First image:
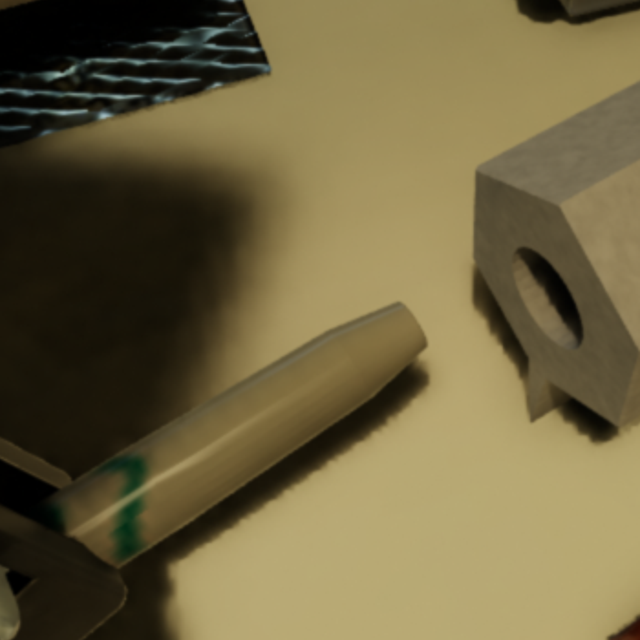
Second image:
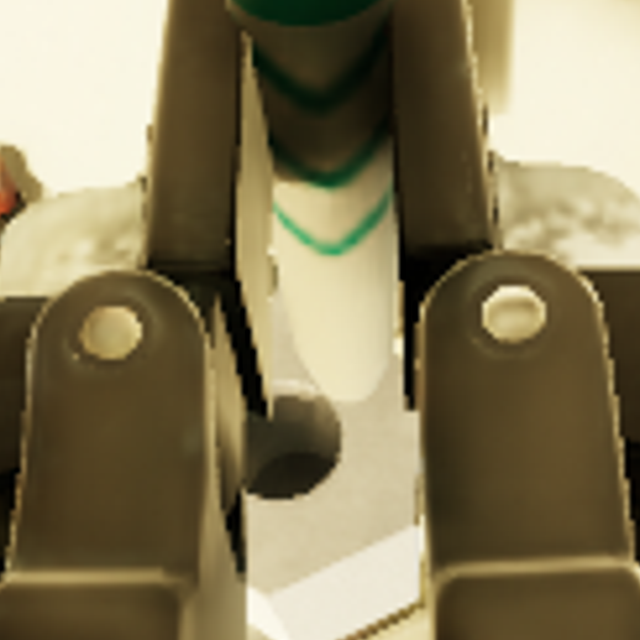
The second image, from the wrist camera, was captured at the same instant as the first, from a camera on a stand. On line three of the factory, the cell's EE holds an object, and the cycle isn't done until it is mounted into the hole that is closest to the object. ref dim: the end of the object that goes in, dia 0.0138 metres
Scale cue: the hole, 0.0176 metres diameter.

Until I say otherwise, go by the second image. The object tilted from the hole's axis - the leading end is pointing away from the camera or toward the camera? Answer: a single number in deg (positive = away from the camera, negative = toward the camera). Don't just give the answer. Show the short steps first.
If it were straight, the object would be seen about 18° from end-on
It's seen about 24° from end-on
Its back end leans 24 - 18 = 6° away from the camera, so its leading end points toward the camera
Final answer: -6
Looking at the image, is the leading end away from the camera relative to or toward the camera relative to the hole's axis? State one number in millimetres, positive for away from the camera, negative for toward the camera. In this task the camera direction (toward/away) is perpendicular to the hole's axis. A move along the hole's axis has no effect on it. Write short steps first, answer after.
The second image: leading end at (348, 372), hole at (279, 439)
The first image: leading end at (413, 323), hole at (546, 299)
Let g be the gap along the axis, d the offset away from the second image's camera, and s the offset to the right in the second image
s ≈ 11.1 mm
In the second image it looks 5.3 mm out along the axis: 0.28 g + 0.96 d - 0.09 s = 5.3
In the first image it looks 19.7 mm out along the axis: 0.92 g + 0.28 d + 0.27 s = 19.7
Solving: g = 17.7 mm, d = 1.4 mm
Final answer: 1.4
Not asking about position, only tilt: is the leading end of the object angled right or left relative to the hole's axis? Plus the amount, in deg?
left, 2°
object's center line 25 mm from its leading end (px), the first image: (276, 410)
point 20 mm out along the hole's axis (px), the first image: (437, 362)
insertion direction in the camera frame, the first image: [0.84, -0.47, 0.28]
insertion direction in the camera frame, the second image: [0.09, 0.40, 0.91]
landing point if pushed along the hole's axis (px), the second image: (354, 411)
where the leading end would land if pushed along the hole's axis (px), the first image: (506, 271)
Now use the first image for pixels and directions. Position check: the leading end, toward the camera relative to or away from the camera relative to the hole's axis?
away
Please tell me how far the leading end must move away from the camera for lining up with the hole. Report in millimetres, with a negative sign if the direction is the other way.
-8.8
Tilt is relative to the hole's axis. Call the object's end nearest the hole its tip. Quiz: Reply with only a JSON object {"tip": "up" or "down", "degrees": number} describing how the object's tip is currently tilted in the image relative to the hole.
{"tip": "up", "degrees": 3}
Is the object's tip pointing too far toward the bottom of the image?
No
